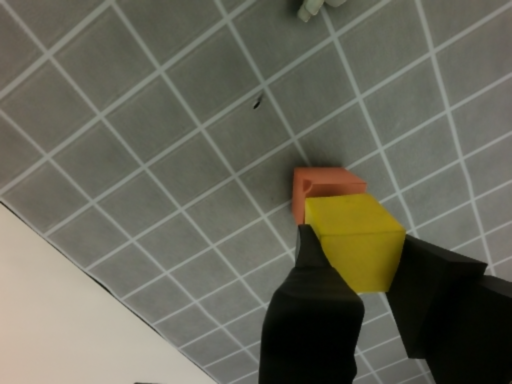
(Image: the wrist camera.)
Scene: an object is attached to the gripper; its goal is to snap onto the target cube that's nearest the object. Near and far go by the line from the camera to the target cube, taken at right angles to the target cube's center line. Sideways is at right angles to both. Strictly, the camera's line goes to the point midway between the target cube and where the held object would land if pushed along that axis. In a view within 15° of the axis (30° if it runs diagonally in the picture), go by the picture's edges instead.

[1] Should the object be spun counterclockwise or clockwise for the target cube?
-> Clockwise
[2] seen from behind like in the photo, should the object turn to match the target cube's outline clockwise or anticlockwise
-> clockwise
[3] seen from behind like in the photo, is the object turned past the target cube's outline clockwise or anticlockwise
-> anticlockwise
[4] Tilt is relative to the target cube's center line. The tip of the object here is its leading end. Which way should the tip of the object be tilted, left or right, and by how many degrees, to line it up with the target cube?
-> Left, 4.8 degrees
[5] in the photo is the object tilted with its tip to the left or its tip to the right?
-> right
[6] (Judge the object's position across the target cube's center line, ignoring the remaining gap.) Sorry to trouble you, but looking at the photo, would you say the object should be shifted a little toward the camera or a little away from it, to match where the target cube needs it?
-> toward
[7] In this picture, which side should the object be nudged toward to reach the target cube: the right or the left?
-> It should be nudged toward the right.
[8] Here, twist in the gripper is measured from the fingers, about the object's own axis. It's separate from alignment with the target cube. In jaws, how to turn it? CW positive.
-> +6.0°
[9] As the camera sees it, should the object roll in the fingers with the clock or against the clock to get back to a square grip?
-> with the clock
